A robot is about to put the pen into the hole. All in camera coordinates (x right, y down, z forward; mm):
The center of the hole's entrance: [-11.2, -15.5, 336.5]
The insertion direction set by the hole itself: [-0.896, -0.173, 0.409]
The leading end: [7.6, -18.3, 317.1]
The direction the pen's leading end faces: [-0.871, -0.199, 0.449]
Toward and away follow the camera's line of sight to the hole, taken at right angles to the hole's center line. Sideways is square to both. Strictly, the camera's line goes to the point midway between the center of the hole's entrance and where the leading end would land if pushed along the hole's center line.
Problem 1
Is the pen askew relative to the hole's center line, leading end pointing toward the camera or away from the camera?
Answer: away

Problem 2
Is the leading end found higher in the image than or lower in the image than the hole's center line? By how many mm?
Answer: higher, 6.9 mm

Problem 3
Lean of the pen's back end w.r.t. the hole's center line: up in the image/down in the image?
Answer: down

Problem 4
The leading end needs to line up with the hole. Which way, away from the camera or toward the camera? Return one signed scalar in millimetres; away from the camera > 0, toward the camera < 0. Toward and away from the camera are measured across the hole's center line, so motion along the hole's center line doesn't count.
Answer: 9.9
